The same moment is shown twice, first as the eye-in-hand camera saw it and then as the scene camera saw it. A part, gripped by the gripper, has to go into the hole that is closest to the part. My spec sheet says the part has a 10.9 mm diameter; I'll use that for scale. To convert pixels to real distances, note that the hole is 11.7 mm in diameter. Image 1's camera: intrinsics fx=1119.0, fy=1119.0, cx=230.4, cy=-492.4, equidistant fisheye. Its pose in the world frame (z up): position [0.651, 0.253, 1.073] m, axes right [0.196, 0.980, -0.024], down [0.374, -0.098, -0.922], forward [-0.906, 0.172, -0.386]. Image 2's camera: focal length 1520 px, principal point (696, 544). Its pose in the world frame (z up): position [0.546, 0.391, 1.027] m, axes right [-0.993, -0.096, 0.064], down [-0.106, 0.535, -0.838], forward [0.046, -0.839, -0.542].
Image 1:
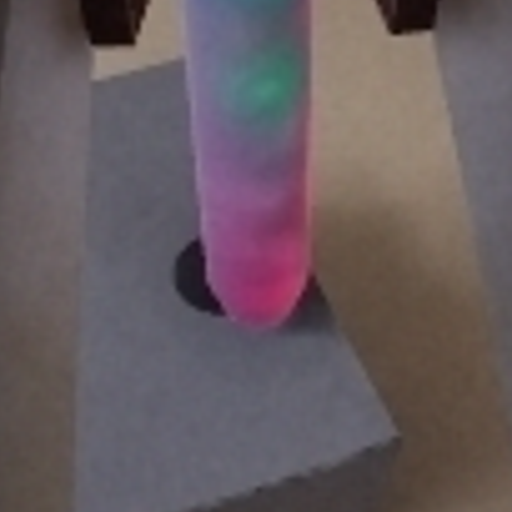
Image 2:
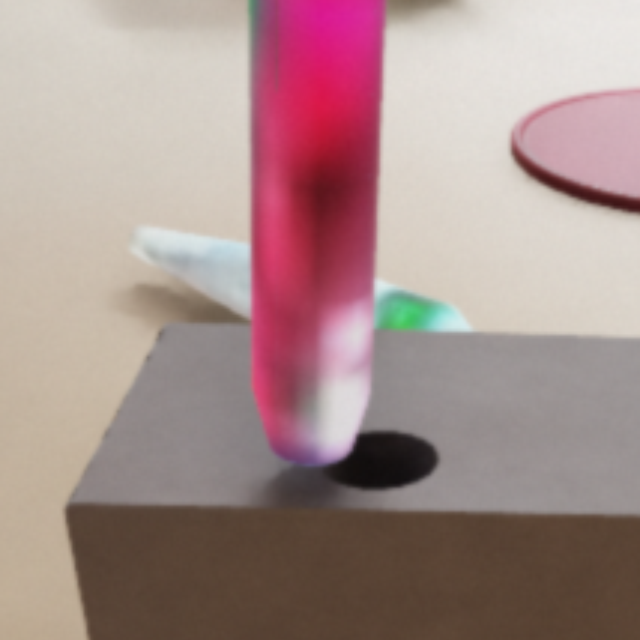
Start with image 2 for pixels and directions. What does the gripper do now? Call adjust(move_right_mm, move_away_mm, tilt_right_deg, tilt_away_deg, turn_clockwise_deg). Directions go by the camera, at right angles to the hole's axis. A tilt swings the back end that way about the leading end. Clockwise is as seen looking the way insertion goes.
adjust(6.5, 0.9, -5, 2, 0)
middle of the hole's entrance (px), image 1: (223, 273)
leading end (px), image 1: (258, 299)
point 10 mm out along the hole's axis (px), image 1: (220, 233)
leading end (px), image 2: (311, 444)
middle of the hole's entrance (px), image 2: (379, 459)
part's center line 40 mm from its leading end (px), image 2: (317, 32)
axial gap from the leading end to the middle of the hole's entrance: 2.7 mm
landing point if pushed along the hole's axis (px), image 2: (313, 467)
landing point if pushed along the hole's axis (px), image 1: (258, 309)
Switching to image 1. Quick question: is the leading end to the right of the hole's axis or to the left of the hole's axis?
right
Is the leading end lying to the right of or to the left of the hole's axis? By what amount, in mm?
right, 3.9 mm
